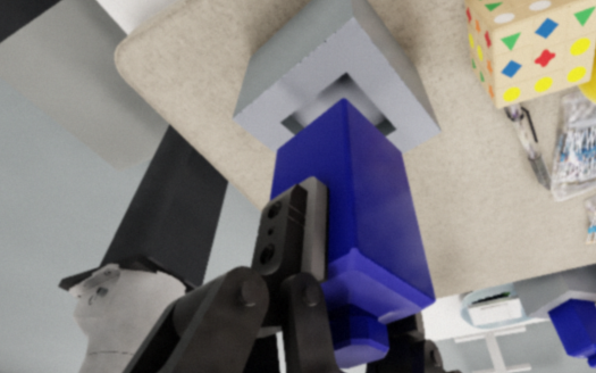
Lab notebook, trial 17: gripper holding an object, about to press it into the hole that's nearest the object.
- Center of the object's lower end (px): [339, 151]
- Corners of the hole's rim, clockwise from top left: [279, 122], [346, 71], [397, 129], [333, 168]
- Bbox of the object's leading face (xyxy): [275, 95, 402, 194]
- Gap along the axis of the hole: 36.5 mm
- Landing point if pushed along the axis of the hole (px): [337, 108]
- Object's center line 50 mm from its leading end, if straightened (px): [344, 234]
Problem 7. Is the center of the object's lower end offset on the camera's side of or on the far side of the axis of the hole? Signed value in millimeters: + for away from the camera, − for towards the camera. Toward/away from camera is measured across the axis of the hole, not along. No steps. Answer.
-12.2
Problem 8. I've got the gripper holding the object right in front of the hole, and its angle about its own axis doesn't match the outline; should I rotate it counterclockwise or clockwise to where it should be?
Rotate it 3° clockwise.
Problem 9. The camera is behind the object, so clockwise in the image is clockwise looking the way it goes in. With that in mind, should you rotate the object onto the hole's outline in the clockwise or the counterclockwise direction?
Rotate it in the clockwise direction.
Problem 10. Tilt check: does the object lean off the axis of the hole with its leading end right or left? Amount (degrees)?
Right, 1 deg
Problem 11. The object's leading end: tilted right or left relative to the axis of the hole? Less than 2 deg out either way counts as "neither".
neither
